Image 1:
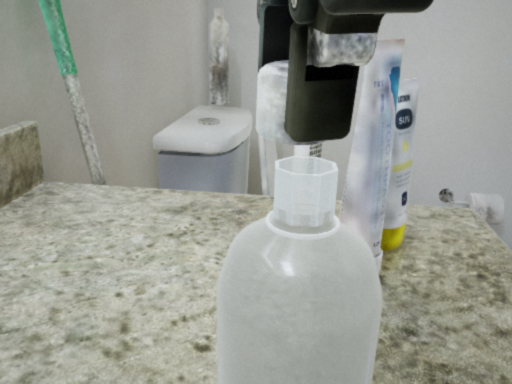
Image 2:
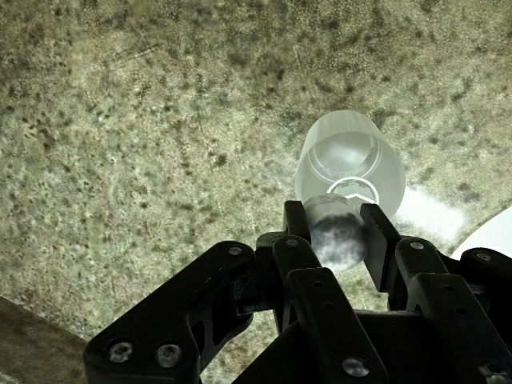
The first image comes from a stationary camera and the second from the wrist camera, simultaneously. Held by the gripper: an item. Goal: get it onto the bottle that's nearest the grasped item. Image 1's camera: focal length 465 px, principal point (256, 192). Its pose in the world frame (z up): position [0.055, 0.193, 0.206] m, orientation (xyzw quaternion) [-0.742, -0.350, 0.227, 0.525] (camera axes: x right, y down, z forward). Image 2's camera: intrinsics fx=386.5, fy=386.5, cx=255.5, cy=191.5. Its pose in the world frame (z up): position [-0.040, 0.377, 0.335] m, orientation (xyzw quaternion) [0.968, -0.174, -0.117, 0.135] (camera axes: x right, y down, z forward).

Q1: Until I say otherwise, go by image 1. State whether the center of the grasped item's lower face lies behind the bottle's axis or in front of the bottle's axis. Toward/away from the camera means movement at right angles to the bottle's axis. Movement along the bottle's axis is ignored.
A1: Behind

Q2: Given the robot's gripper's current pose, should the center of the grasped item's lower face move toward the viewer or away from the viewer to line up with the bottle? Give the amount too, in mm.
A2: Toward, 11 mm

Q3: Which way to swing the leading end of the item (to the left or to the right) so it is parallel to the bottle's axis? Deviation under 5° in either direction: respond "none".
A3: none

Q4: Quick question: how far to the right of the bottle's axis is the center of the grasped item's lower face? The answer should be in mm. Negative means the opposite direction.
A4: -5

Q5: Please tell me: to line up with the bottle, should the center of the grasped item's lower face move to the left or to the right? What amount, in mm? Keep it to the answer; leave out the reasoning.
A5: Right, 5 mm

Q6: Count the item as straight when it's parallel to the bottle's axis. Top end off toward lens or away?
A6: toward

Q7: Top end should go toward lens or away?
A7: away
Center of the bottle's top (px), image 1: (306, 164)
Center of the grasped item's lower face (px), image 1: (294, 129)
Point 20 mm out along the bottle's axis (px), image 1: (310, 108)
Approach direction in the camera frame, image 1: [-0.03, 0.94, 0.35]
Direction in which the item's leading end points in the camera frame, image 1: [-0.04, 0.86, 0.50]
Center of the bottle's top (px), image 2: (354, 216)
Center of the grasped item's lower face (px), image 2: (327, 222)
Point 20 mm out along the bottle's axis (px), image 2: (356, 233)
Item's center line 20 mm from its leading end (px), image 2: (335, 243)
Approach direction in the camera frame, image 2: [0.18, -0.30, 0.94]
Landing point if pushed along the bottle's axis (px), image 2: (327, 214)
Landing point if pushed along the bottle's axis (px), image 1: (292, 155)

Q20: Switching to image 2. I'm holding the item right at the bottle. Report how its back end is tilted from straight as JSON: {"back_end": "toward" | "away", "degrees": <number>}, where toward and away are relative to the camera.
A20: {"back_end": "away", "degrees": 4}

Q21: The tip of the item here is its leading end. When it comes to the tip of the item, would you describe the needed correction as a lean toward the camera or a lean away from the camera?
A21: Away
